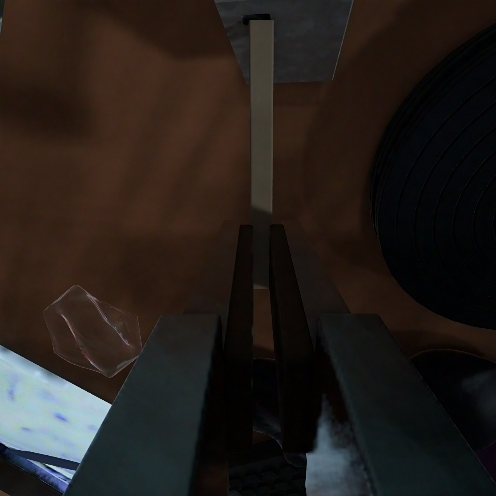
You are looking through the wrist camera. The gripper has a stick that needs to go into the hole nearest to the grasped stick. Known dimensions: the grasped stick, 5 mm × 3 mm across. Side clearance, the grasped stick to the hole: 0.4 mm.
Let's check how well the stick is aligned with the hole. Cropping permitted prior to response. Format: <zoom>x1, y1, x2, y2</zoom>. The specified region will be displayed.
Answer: <zoom>170, 0, 370, 200</zoom>
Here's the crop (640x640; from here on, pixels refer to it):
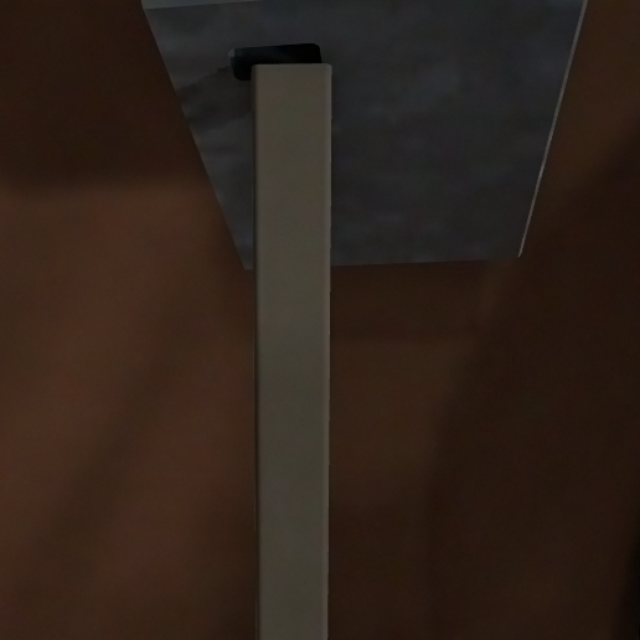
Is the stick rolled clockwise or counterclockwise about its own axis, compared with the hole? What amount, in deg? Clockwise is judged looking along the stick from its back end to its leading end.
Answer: Clockwise, 8 degrees
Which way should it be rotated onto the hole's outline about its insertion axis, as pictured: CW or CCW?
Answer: CCW
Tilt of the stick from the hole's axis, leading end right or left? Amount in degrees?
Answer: Left, 1 degree
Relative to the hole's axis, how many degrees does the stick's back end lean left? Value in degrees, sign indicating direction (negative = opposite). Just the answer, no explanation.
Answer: -1
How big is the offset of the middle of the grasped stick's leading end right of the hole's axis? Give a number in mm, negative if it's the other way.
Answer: 0.9
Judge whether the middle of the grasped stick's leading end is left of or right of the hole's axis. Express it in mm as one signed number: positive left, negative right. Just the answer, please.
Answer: -0.9
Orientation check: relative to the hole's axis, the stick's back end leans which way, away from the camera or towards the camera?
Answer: Away
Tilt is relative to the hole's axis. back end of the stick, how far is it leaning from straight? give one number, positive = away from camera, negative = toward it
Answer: +8°
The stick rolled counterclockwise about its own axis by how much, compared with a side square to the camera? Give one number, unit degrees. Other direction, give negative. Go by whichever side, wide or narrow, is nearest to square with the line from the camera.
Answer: -2
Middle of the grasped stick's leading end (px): (290, 73)
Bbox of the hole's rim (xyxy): [226, 42, 323, 81]
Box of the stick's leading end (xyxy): [251, 63, 332, 82]
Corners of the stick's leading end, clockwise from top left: (251, 64), (332, 63), (328, 82), (251, 82)
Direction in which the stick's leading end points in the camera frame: [-0.01, -0.97, -0.24]
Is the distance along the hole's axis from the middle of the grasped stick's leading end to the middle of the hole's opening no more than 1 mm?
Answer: Yes
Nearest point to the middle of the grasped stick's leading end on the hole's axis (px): (276, 71)
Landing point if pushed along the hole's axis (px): (291, 64)
